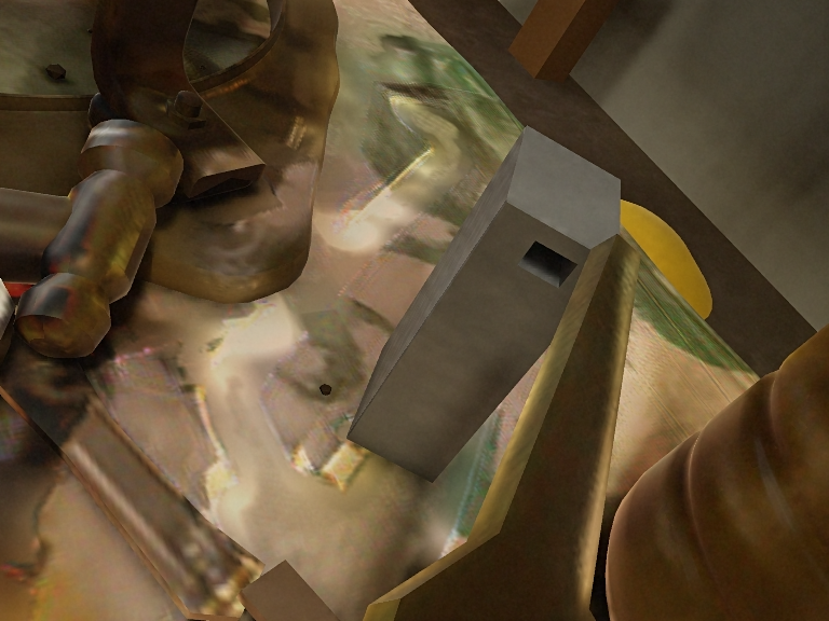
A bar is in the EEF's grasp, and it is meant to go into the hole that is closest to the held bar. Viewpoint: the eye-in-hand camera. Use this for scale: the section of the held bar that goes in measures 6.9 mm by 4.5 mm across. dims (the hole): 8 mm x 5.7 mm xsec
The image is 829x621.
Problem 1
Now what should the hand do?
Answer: Swing the bar's back end 8 degrees to the right and 8 degrees toward the viewer, pivoting on its leading end. Roll it 16 degrees anticlockwise, as seen from its back end. Shift the bar 10 mm to the left and 13 mm away from the viewer. Then push it straight in.
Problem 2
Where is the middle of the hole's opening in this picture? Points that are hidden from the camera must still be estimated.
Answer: (547, 264)
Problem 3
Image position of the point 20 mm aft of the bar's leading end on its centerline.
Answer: (588, 354)
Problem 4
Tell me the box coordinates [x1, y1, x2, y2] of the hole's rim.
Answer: [517, 240, 577, 288]
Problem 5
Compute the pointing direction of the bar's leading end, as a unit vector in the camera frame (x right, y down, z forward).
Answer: [0.34, -0.66, 0.67]
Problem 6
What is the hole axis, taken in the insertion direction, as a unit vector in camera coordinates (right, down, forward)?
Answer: [0.22, -0.58, 0.79]
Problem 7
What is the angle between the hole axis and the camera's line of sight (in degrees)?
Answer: 32
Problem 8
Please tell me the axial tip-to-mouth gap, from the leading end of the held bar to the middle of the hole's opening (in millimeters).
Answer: 15
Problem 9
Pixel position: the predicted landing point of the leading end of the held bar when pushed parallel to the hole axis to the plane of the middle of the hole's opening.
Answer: (617, 199)
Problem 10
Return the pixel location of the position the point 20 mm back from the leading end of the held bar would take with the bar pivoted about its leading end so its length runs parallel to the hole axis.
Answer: (614, 340)
